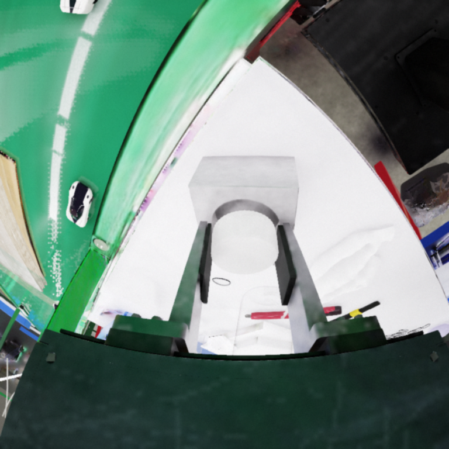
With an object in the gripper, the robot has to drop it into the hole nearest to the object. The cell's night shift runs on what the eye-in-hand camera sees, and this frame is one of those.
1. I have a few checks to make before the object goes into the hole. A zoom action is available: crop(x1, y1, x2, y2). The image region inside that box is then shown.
crop(170, 170, 290, 290)
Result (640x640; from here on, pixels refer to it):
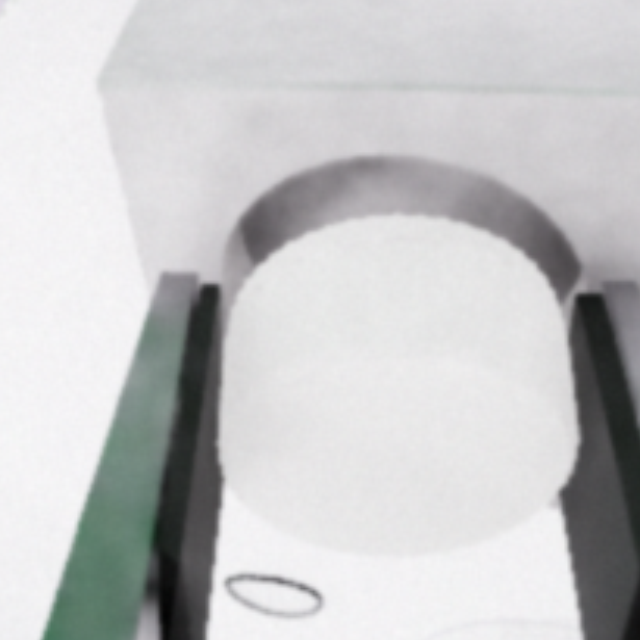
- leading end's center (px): (395, 336)
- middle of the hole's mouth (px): (402, 301)
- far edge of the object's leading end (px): (379, 436)
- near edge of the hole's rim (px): (423, 157)
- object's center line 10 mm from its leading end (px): (397, 404)
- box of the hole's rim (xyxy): [221, 154, 588, 421]
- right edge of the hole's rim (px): (584, 328)
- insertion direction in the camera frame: [0.17, -0.69, 0.70]
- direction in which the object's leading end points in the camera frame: [0.03, -0.72, 0.69]
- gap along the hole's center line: 0.0034 m
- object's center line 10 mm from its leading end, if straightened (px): (385, 401)
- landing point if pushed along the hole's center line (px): (398, 315)

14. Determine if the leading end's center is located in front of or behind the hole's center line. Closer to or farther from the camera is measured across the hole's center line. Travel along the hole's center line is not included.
behind

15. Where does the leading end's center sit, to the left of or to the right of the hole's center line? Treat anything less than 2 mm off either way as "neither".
neither

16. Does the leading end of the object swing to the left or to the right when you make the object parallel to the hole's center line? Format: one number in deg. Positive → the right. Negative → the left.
8

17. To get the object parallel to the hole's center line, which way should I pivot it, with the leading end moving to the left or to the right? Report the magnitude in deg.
8° right

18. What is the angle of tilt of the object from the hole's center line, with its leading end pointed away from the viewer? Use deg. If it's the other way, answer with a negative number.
-1
